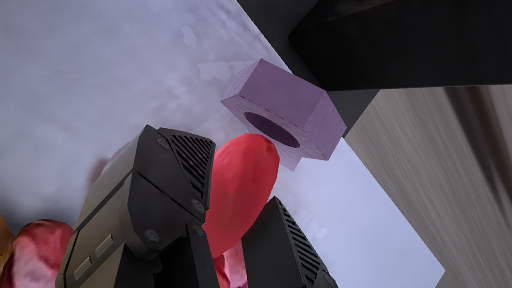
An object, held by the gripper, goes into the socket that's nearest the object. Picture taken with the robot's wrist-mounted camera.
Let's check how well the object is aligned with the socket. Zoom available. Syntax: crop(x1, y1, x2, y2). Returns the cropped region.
crop(170, 50, 360, 240)
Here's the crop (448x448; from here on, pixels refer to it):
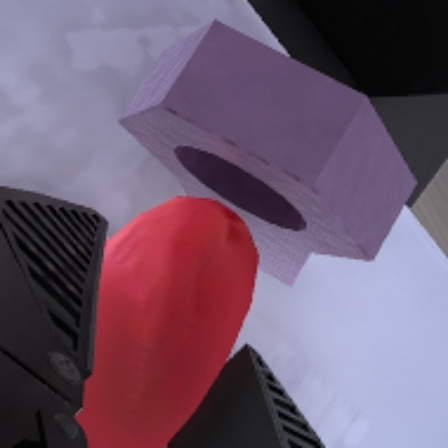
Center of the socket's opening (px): (239, 189)
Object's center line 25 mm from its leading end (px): (162, 301)
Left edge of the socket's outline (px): (173, 149)
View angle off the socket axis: 77°
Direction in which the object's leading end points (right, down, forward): [0.59, -0.78, 0.22]
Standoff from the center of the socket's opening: 5.8 mm
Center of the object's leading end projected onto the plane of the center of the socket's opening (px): (242, 191)
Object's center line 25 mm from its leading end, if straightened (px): (171, 308)
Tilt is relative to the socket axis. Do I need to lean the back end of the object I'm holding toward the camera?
No.
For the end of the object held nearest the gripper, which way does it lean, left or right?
left
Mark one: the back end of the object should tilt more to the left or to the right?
right
